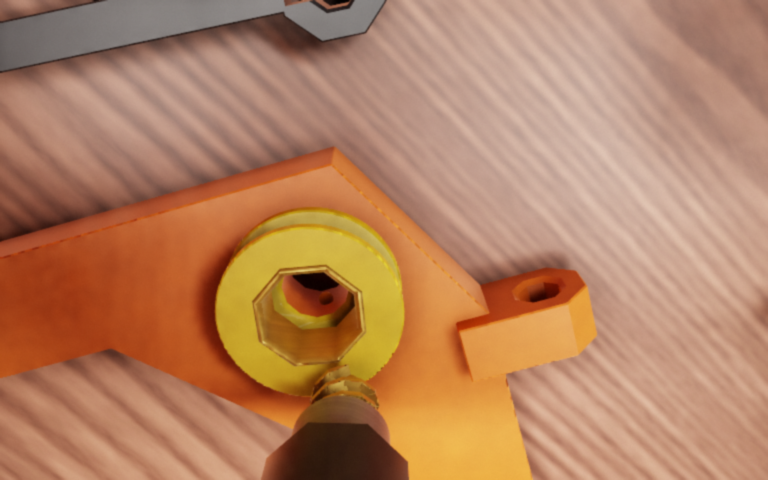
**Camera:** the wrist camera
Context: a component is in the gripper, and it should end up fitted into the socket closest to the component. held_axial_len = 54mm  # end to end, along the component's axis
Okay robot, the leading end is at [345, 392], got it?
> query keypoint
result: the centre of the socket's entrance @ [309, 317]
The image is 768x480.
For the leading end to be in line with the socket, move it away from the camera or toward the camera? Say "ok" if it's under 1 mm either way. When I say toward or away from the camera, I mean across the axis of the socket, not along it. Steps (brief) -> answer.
Leading end at [345, 392], socket at [309, 317]
Gap along the axis ≈ 2.0 mm
Pushed straight in, it lands at [345, 386]
Its miss has a component of 65.3 px away from the camera
Scale that way ≈ 4.82 px/mm
Offset = 65.3 / 4.82 = 13.5 mm
Answer: toward
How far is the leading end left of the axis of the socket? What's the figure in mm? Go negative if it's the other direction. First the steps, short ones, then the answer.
Leading end at [345, 392], socket at [309, 317]
Gap along the axis ≈ 2.0 mm
Pushed straight in, it lands at [345, 386]
Its miss has a component of 43.0 px right
Scale that way ≈ 5.49 px/mm
Offset = 43.0 / 5.49 = 7.8 mm
Answer: -7.8
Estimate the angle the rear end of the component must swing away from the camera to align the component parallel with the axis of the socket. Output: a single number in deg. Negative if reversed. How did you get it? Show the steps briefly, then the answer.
If it were straight, the component would be seen about 33° from end-on
It's seen about 28° from end-on
Its rear end leans 33 - 28 = 5° toward the camera, so its leading end points away from the camera
Answer: 5
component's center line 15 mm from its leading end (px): [341, 437]
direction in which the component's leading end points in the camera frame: [-0.01, -0.28, 0.96]
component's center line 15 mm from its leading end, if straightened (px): [342, 443]
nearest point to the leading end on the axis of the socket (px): [308, 322]
